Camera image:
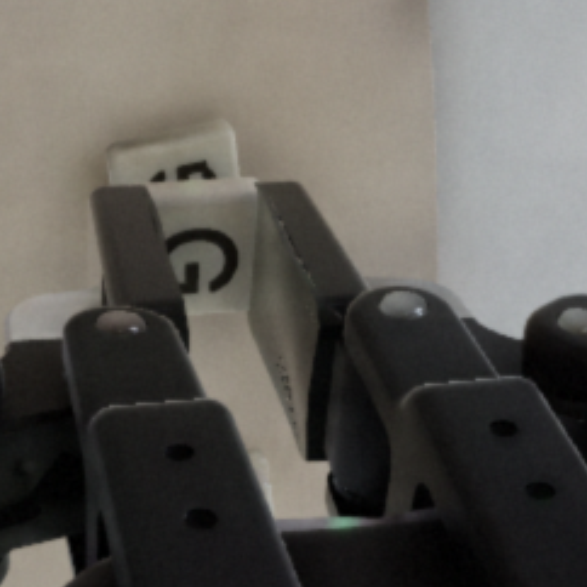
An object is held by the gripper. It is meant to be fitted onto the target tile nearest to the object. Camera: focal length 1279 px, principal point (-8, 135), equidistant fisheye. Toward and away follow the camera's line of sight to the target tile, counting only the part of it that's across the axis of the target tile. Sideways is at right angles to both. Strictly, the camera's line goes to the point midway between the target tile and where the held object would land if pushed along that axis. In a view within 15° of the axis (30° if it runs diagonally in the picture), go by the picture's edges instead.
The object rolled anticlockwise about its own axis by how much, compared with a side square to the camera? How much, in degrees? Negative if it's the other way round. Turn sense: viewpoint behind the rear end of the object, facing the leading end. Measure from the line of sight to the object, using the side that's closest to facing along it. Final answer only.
-16
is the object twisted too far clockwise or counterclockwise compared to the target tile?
clockwise
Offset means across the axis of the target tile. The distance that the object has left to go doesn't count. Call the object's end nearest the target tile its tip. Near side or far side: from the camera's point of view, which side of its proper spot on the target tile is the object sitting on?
Near side
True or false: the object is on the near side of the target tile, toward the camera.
True
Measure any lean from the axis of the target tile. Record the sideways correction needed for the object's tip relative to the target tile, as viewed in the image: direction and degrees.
Left, 5°
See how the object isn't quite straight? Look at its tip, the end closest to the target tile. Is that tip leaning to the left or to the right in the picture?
Right
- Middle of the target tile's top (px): (180, 198)
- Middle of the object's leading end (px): (189, 240)
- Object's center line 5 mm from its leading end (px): (195, 259)
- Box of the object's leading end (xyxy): [120, 175, 260, 301]
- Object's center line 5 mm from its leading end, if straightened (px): (198, 258)
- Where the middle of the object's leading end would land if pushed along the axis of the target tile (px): (165, 189)
